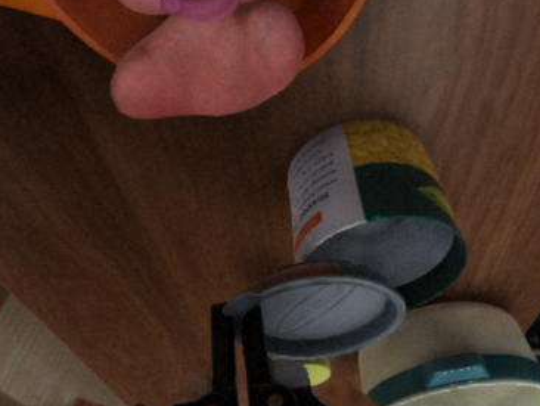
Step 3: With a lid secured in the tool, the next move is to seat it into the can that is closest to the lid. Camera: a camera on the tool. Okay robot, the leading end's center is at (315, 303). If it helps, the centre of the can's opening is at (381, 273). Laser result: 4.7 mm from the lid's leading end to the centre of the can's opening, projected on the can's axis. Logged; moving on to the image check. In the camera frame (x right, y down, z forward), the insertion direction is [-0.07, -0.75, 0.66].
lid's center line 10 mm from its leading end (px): (318, 327)
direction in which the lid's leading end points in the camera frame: [-0.08, -0.76, 0.64]
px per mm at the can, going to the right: 2.7
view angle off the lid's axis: 60°
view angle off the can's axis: 56°
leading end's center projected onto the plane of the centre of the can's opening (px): (313, 293)
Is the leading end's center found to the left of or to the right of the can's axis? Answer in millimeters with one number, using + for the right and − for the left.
-27.3
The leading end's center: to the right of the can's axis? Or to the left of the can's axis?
left
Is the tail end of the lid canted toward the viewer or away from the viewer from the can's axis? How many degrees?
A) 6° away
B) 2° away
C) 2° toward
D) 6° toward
B
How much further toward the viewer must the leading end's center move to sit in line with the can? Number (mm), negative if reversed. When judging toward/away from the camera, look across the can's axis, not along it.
+6.1
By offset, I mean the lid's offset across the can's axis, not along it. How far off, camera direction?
6.1 mm too far from the camera.
